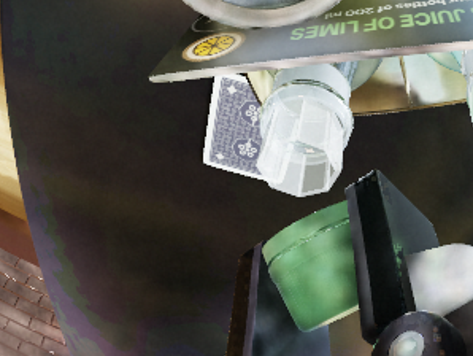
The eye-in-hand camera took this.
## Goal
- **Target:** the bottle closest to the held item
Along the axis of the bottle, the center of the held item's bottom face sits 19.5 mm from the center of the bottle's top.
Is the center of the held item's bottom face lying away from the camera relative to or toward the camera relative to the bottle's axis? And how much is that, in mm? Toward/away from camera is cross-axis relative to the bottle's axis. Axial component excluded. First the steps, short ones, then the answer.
Leading end at (316, 227), bottle at (298, 168)
Gap along the axis ≈ 19.5 mm
Pushed straight on, it lands at (323, 163)
Its miss has a component of 7.9 px toward the camera
Scale that way ≈ 2.96 px/mm
Offset = 7.9 / 2.96 = 2.7 mm
=> 2.7 mm toward
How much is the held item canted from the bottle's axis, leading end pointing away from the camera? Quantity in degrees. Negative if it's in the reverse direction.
-21
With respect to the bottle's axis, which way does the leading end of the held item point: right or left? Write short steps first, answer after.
Leading end at (316, 227)
10 mm back along its center line: (338, 270)
If it were straight, that would be at (313, 267)
The difference has a component of 26.7 px right
At about 5.06 px/mm, that's 26.7 / 5.06 = 5.3 mm
Its rear end leans asin(5.3 / 10) = 32° that way, so its leading end points left
=> Left
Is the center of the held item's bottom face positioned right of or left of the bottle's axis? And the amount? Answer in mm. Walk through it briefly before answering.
Leading end at (316, 227), bottle at (298, 168)
Gap along the axis ≈ 19.5 mm
Pushed straight on, it lands at (323, 163)
Its miss has a component of 24.2 px right
Scale that way ≈ 4.16 px/mm
Offset = 24.2 / 4.16 = 5.8 mm
=> 5.8 mm right
